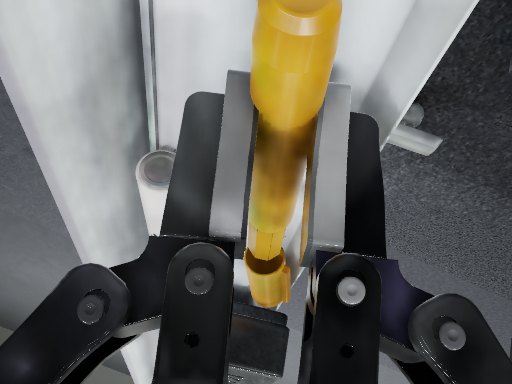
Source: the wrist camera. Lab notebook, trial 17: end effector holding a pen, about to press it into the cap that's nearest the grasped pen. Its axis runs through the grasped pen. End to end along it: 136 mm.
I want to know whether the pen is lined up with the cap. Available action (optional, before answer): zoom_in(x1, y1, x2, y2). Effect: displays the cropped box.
zoom_in(200, 170, 330, 300)
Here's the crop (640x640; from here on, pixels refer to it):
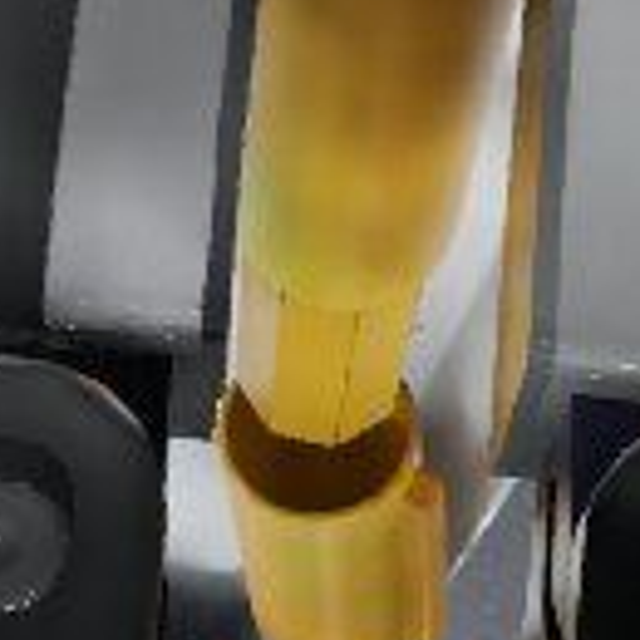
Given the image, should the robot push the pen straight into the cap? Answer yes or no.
No. Swing the pen's tail end 4 degrees left and 8 degrees farther from the camera, pivoting on its leading end. Shift the pen 0.7 mm left and 4.2 mm closer to the camera. Then guide it straight in.
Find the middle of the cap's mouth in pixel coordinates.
[317, 426]
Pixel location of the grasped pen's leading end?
[320, 363]
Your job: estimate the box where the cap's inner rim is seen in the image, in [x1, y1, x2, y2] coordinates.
[225, 342, 410, 512]
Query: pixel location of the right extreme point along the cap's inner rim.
[410, 419]
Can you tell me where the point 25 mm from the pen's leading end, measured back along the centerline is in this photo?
[336, 257]
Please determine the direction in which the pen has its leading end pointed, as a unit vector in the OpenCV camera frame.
[-0.03, 0.39, 0.92]
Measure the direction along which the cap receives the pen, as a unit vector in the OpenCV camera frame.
[0.05, 0.51, 0.86]
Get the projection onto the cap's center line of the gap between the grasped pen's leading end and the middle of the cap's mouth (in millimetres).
2.7
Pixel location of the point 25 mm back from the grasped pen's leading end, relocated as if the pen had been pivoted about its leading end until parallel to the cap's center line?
[309, 214]
